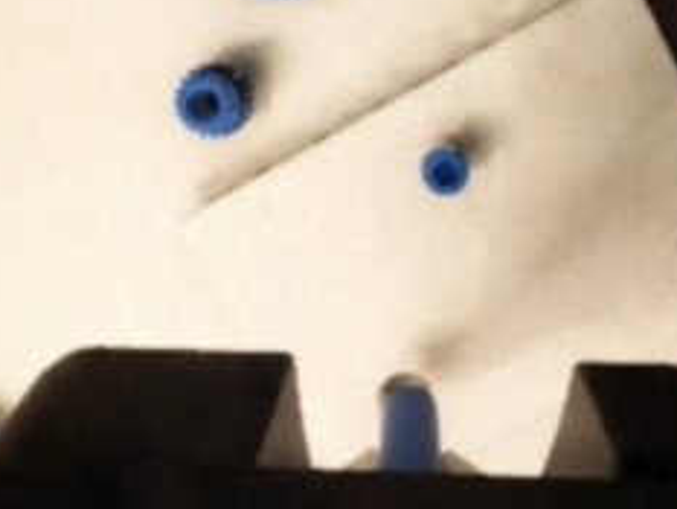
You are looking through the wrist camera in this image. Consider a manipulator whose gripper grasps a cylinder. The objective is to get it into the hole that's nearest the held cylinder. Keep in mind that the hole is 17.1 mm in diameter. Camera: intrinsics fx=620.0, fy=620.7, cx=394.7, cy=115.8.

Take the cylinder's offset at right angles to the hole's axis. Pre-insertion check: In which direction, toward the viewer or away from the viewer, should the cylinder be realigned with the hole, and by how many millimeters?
Away from the viewer, 4.9 mm
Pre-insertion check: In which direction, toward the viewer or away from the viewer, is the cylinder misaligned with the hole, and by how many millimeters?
Toward the viewer, 4.9 mm
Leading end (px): (409, 411)
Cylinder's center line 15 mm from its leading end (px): (409, 445)
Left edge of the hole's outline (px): (377, 403)
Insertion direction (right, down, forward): [-0.06, -0.11, 0.99]
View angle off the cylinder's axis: 32°
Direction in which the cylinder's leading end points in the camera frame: [0.02, -0.11, 0.99]
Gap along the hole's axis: 14.3 mm
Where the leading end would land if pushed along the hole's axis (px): (406, 383)
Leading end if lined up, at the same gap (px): (409, 427)
